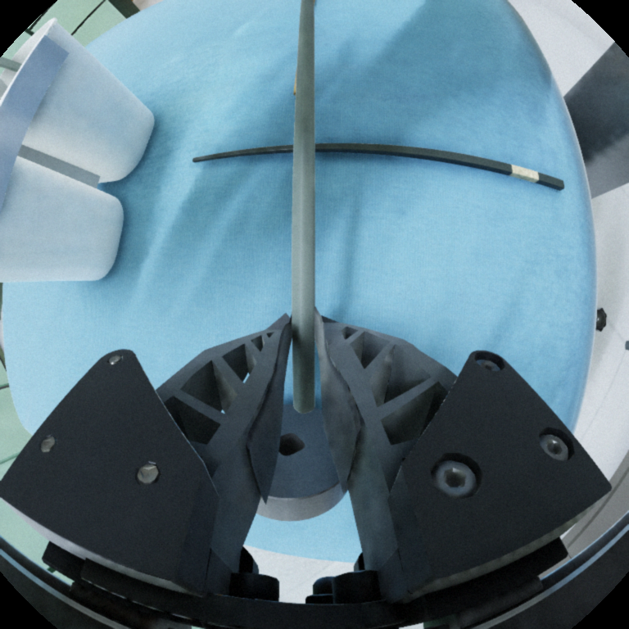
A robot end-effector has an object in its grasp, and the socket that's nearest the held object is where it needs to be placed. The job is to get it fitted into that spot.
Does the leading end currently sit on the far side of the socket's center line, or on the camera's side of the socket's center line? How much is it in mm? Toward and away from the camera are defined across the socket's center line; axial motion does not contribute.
3.3 mm to the camera's side
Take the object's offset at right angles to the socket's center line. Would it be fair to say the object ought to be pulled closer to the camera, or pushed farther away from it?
pushed
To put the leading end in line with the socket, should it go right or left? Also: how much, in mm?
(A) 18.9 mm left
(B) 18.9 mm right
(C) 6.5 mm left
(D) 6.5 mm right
C
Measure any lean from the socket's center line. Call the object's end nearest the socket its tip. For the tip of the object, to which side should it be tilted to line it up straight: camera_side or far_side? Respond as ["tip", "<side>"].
["tip", "far_side"]
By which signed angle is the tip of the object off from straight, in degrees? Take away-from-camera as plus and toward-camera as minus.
-9°
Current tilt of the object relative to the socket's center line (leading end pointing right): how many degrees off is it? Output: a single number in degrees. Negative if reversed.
0
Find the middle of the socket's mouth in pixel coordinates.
(288, 444)
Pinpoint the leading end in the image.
(304, 409)
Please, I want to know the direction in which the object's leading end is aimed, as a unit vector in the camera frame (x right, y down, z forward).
[0.00, 0.98, 0.19]
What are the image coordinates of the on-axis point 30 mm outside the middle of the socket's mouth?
(286, 388)
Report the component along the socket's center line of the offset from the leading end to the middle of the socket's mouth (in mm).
22.4
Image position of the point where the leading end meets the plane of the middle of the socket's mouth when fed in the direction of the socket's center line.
(304, 449)
